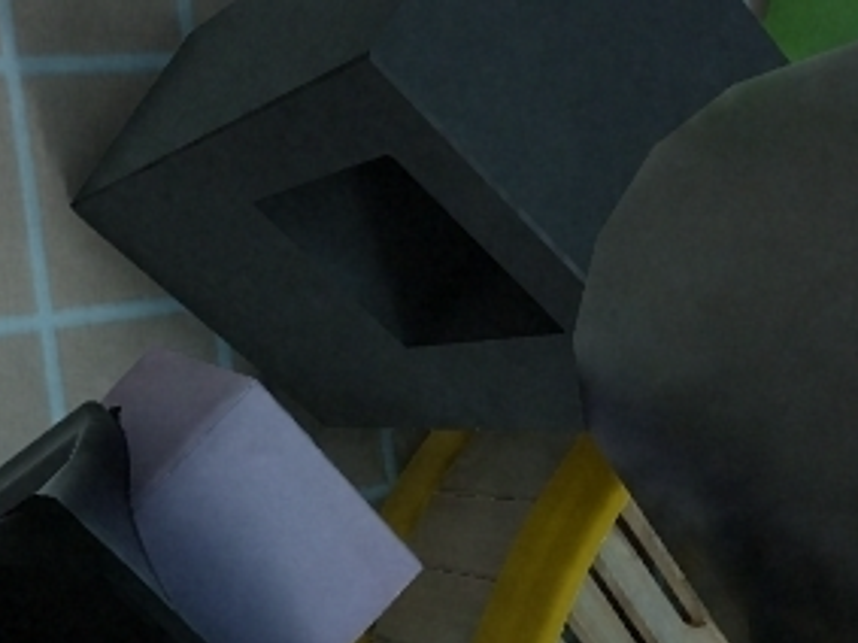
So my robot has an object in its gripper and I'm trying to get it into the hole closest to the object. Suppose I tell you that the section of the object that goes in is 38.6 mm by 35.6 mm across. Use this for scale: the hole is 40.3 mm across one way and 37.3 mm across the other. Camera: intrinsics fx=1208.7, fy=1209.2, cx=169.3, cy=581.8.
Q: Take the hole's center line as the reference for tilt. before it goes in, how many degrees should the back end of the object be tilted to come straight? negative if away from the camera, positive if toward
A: +4°
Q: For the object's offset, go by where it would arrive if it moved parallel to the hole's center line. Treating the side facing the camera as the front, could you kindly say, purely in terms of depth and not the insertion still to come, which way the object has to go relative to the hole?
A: Toward the back
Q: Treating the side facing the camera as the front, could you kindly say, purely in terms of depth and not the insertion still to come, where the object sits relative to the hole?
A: In front of it
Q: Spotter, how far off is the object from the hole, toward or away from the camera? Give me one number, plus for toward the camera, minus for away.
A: +11.2 mm
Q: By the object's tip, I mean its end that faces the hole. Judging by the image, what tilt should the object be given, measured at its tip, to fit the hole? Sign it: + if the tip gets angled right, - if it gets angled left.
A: -9°
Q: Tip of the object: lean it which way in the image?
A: Left
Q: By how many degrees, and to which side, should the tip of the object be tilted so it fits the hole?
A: 9° to the left
